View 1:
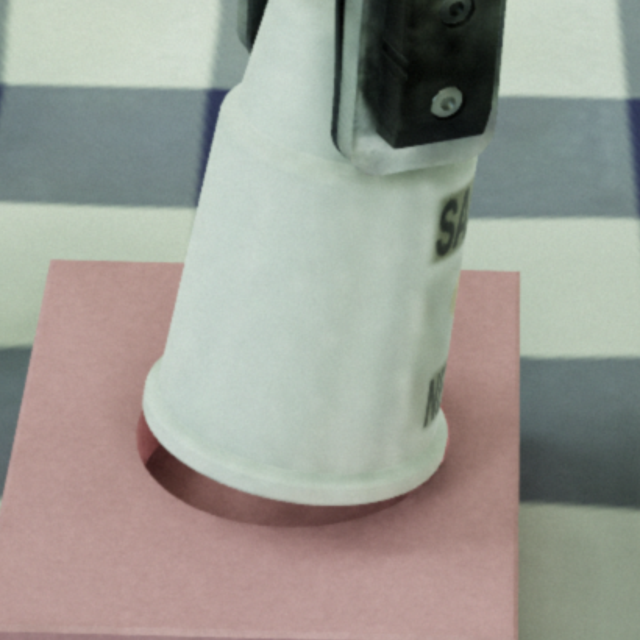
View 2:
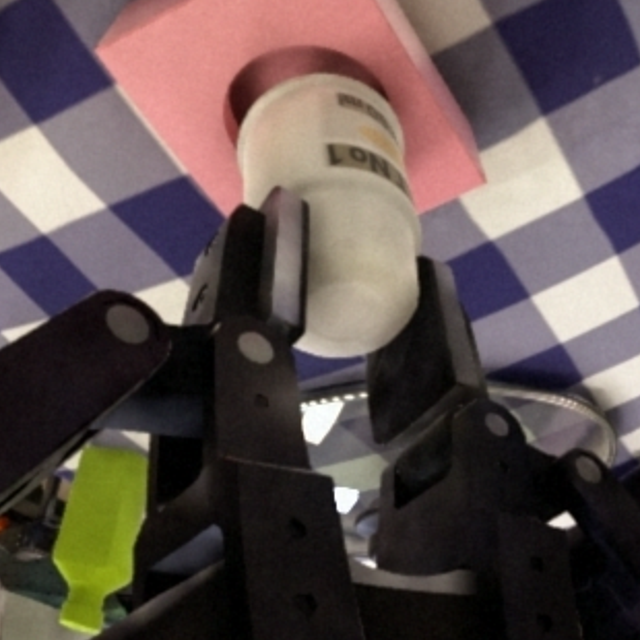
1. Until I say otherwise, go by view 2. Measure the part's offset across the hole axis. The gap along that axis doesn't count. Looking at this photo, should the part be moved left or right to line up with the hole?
It should be moved left.

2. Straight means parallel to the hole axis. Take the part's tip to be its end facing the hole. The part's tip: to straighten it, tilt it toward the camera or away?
Toward, by 11°.

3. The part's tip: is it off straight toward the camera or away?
Away, by 11°.

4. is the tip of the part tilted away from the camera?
yes

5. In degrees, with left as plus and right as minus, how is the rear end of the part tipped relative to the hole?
-4°

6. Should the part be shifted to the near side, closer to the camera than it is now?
Yes

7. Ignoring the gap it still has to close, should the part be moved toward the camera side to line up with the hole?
Yes
